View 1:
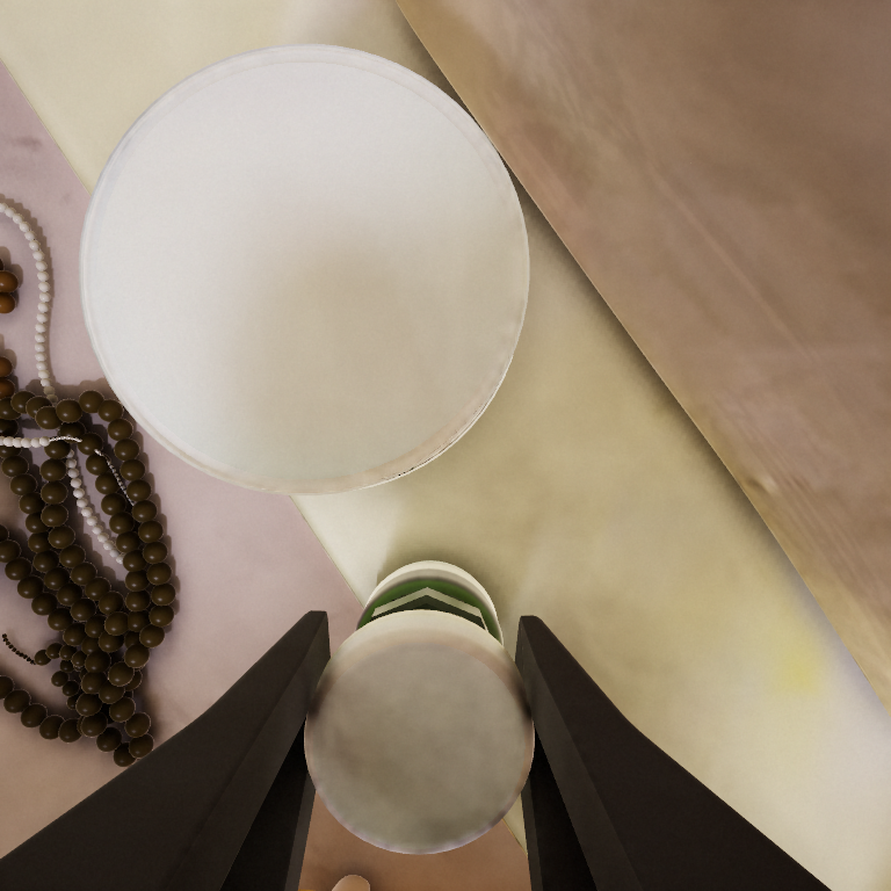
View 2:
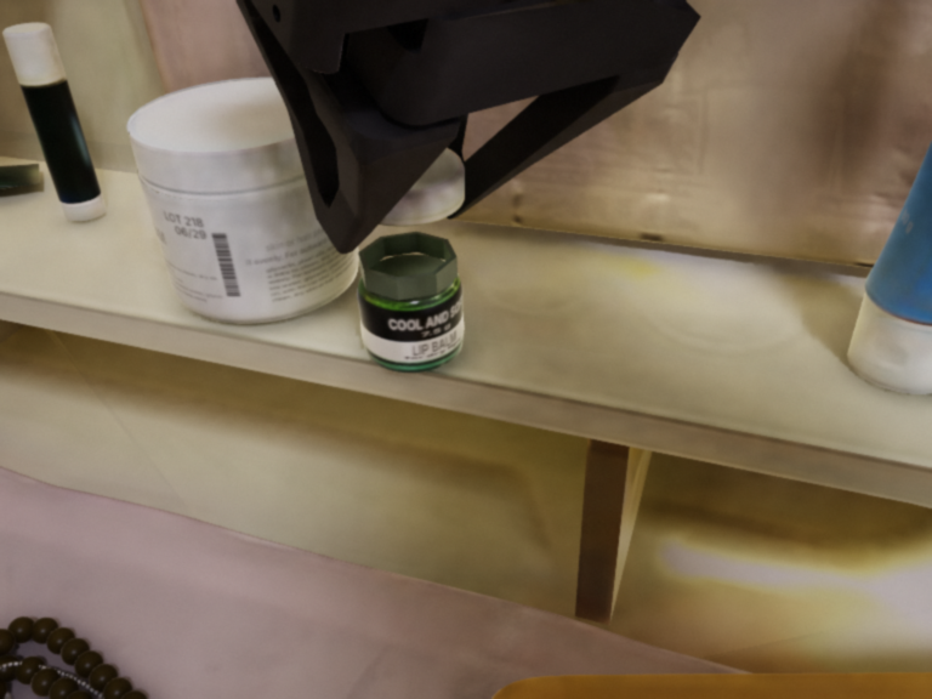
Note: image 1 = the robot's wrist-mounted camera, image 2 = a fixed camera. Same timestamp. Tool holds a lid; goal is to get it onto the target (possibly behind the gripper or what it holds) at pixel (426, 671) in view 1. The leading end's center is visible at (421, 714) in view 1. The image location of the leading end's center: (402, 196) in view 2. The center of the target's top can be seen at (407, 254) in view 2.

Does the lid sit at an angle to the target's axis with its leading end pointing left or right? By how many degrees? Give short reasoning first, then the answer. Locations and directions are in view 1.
Leading end at (421, 714)
10 mm back along its center line: (419, 750)
If it were straight, that would be at (418, 745)
The difference has a component of 1.0 px right
At about 7.34 px/mm, that's 1.0 / 7.34 = 0.1 mm
Its back end leans asin(0.1 / 10) = 1° that way, so its leading end points left
Answer: Left, 1°
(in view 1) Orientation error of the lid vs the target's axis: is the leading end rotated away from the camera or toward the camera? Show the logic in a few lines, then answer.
If it were straight, the lid would be seen about 23° from end-on
It's seen about 26° from end-on
Its back end leans 26 - 23 = 3° away from the camera, so its leading end points toward the camera
Answer: Toward
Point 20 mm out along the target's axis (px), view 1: (422, 719)
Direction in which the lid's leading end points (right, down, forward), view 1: [-0.01, -0.07, 1.00]
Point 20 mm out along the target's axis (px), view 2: (401, 186)
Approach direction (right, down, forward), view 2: [0.03, 0.82, 0.58]
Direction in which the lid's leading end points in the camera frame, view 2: [-0.02, 0.79, 0.61]
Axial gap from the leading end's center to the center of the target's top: 17.5 mm
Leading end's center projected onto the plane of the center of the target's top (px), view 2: (407, 255)
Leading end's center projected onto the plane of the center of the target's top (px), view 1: (424, 673)
